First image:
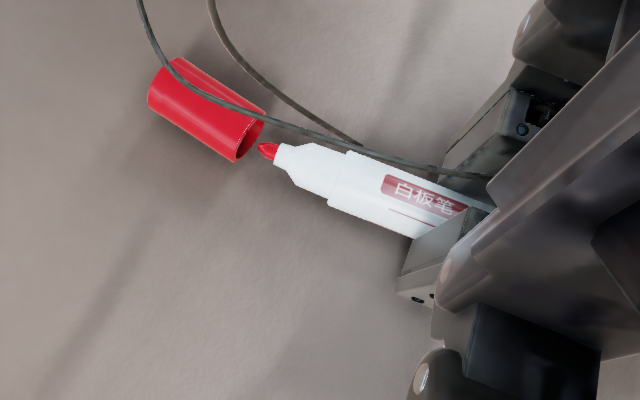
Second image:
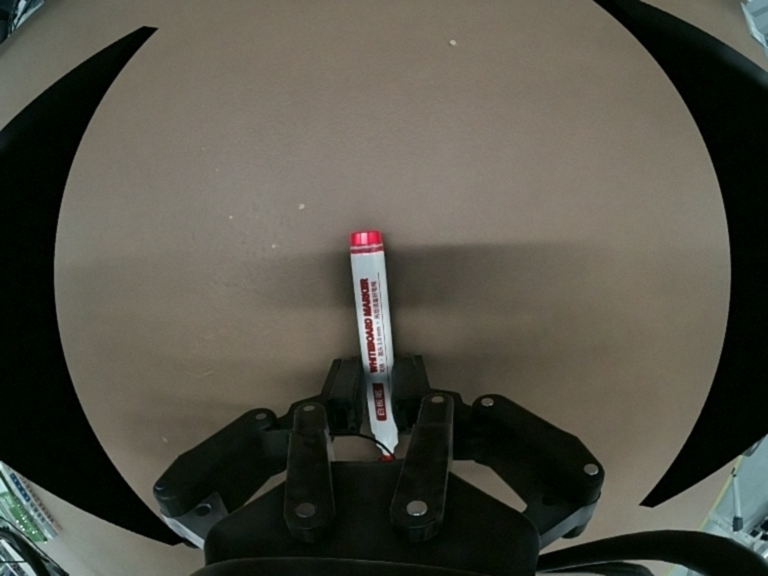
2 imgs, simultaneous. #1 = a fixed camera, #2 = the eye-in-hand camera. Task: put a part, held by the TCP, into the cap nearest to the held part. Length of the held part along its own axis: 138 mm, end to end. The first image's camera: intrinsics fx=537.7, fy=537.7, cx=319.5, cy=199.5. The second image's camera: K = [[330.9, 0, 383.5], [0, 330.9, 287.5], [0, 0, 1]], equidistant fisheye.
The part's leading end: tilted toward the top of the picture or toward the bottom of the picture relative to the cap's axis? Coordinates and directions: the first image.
Down
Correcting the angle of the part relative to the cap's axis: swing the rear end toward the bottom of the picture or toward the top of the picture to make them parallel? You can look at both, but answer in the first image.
Down
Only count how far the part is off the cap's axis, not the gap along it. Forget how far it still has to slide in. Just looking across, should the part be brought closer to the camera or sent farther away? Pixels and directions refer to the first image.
closer
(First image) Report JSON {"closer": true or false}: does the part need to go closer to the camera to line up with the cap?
{"closer": true}
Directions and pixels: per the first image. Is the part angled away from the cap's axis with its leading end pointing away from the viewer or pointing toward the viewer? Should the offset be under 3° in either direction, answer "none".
none
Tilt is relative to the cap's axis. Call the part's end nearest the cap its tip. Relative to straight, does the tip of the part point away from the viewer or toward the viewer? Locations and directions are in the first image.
toward
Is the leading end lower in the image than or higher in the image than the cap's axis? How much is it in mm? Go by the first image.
0.6 mm lower
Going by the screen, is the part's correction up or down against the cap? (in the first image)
The correction is up on the screen.
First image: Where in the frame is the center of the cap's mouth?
(250, 138)
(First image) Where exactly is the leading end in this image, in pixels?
(258, 145)
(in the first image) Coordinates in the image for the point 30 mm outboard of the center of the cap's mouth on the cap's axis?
(340, 196)
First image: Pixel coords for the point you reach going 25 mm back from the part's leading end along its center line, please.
(340, 178)
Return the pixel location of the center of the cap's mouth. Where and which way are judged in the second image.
(388, 464)
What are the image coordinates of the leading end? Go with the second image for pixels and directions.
(389, 459)
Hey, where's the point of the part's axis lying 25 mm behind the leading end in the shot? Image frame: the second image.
(385, 427)
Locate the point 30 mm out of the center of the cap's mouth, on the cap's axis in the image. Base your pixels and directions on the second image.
(394, 426)
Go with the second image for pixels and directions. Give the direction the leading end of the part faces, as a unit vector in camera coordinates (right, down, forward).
[0.09, 0.98, 0.19]
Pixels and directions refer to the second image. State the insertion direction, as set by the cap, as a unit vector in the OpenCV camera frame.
[-0.11, 0.98, 0.17]
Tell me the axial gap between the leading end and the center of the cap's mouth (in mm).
2.7
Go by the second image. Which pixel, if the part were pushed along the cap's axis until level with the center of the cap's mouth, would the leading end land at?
(388, 462)
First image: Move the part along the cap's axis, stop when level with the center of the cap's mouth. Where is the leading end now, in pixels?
(250, 140)
